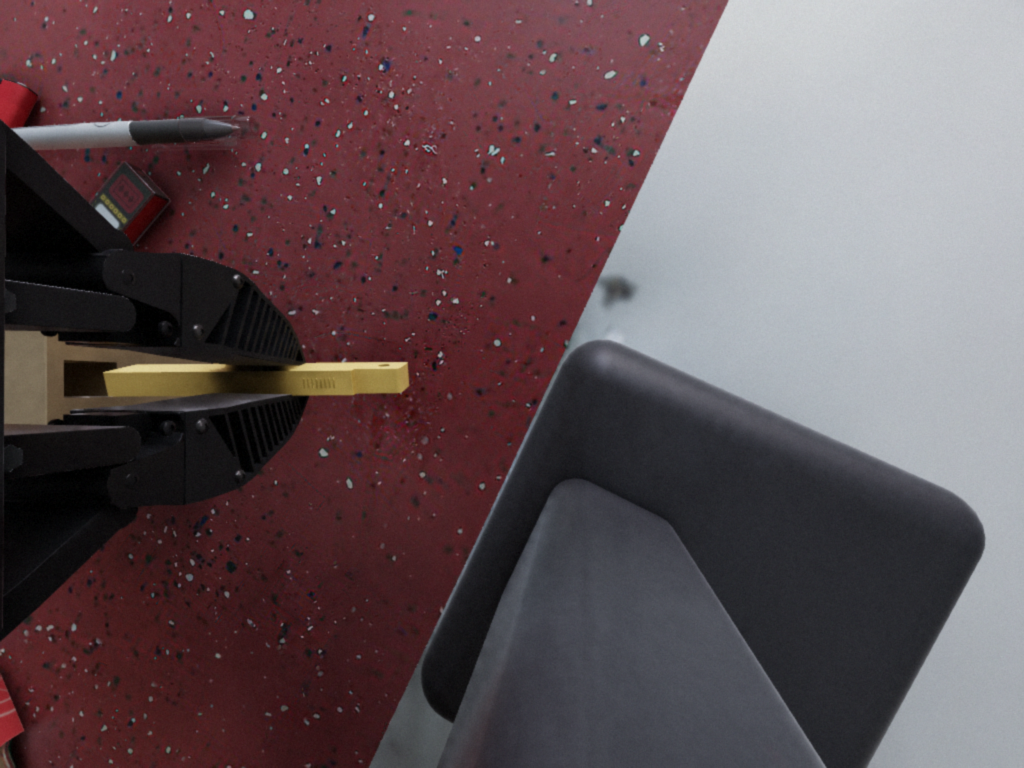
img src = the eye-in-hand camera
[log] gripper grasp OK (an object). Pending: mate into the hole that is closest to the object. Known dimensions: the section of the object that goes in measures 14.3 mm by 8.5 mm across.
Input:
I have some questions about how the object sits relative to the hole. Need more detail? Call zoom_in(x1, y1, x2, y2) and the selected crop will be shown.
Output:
zoom_in(20, 260, 270, 510)
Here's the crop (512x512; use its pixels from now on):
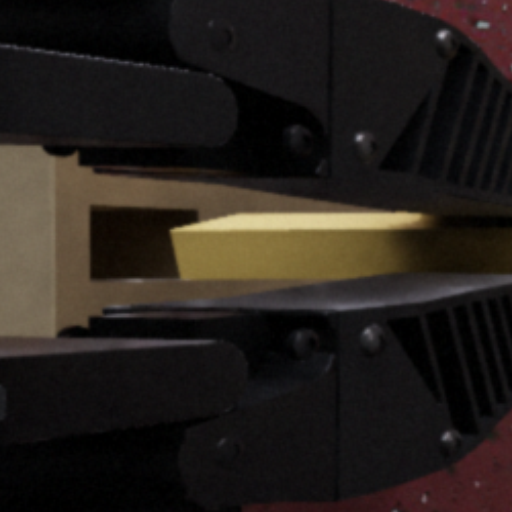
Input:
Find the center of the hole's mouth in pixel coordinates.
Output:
(147, 244)
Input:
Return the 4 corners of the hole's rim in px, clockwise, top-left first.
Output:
(89, 204), (198, 209), (198, 280), (89, 282)
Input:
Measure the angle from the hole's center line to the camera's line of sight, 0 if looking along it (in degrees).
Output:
40°
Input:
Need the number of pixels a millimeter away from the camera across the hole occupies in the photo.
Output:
5.7
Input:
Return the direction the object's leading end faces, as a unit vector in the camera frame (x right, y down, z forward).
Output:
[-1.00, 0.01, 0.06]
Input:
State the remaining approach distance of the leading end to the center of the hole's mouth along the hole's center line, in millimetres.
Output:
14.4 mm
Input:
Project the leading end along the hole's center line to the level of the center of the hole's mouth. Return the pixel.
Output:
(137, 246)
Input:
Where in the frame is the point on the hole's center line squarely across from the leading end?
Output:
(217, 243)
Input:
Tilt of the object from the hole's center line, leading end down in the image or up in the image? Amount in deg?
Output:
0°
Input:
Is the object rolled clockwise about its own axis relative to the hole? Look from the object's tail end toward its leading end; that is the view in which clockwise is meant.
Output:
No
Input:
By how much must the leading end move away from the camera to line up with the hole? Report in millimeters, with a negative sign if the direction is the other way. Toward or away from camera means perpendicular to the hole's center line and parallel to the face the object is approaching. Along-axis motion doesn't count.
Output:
1.7
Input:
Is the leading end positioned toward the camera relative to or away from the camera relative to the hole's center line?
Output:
Toward
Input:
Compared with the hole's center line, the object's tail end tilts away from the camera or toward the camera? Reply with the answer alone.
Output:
Away
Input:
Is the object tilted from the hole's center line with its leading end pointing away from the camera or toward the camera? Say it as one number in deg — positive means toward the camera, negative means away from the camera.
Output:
5
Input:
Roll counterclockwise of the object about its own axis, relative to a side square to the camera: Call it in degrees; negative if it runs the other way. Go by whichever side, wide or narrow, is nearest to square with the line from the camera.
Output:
12
